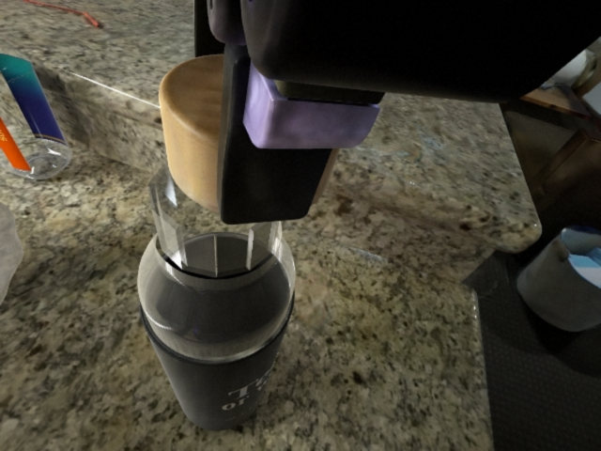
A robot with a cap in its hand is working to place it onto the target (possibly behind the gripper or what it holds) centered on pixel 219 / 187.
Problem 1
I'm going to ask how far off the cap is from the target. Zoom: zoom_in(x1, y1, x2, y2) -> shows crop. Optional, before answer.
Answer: zoom_in(30, 40, 340, 350)
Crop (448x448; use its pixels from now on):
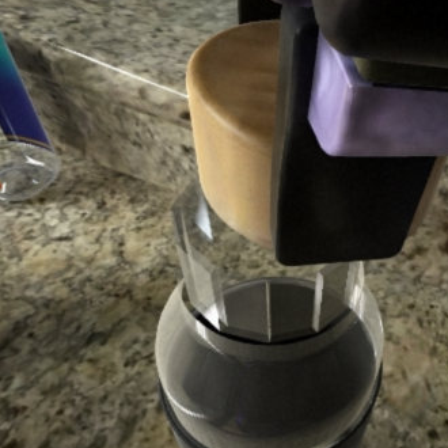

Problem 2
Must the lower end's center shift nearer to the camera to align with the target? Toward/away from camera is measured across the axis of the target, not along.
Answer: yes

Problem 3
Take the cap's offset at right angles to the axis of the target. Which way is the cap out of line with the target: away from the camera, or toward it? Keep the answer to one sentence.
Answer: It is out of line away from the camera.

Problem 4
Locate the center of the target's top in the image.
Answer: (274, 212)

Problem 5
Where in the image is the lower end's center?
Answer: (321, 177)

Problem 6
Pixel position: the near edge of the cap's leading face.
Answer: (323, 261)

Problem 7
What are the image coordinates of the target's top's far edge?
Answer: (278, 156)

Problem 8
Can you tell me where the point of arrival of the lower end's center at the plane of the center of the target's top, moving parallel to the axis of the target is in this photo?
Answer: (319, 209)
